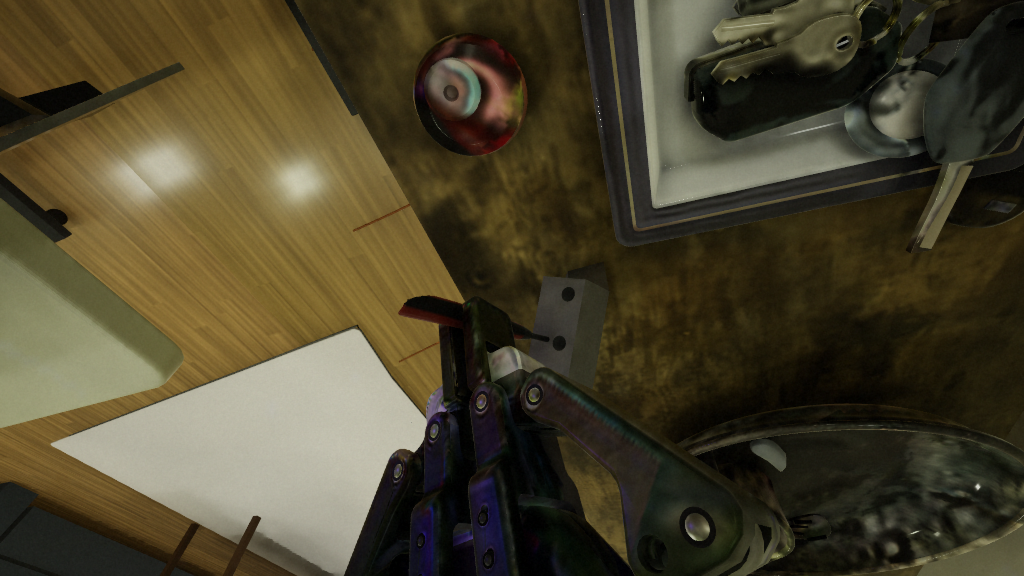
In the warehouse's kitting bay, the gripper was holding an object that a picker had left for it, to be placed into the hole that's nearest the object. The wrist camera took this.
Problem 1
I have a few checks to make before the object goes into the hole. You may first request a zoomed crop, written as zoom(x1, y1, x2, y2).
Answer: zoom(510, 300, 610, 400)
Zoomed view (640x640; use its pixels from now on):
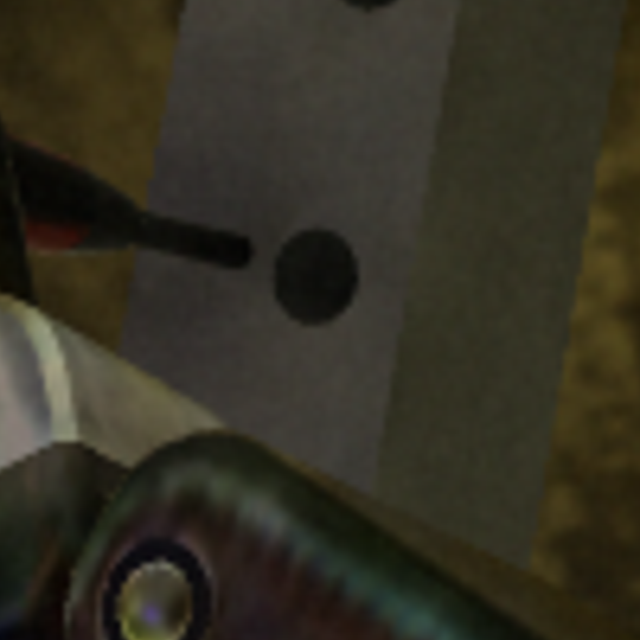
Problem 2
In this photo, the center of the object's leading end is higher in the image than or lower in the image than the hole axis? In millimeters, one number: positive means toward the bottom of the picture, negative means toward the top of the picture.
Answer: -1
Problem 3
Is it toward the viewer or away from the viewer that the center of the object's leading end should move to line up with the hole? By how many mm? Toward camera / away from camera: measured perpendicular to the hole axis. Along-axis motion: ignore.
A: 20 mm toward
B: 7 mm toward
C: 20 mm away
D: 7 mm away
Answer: B
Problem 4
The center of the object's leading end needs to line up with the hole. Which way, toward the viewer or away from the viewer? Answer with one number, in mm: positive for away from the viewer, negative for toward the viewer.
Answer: -7
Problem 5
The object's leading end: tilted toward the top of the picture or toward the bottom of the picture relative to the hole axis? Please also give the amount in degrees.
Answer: 1° down
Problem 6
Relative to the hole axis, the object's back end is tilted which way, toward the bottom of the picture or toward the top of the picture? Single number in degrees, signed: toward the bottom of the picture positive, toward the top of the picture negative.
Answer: -1
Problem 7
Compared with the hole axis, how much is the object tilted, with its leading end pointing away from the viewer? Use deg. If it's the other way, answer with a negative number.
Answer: 0
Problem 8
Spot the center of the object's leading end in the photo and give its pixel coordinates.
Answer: (237, 252)
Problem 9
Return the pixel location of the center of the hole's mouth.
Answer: (314, 276)
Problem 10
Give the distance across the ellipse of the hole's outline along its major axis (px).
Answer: 98
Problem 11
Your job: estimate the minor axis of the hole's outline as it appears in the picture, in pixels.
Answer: 85
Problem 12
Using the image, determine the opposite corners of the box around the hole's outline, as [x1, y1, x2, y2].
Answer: [272, 227, 358, 325]
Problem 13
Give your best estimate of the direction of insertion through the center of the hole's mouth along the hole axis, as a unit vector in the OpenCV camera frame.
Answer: [0.59, 0.21, 0.78]
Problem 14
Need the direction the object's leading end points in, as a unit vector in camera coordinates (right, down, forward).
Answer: [0.58, 0.22, 0.78]
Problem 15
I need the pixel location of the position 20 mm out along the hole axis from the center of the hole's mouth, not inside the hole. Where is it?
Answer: (169, 245)
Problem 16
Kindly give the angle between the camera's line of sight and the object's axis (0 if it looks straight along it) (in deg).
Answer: 32
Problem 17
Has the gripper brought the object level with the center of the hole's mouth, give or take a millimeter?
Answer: Yes
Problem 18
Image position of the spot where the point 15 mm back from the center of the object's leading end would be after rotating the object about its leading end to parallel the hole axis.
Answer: (128, 228)
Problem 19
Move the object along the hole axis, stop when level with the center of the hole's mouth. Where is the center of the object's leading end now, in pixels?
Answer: (237, 252)
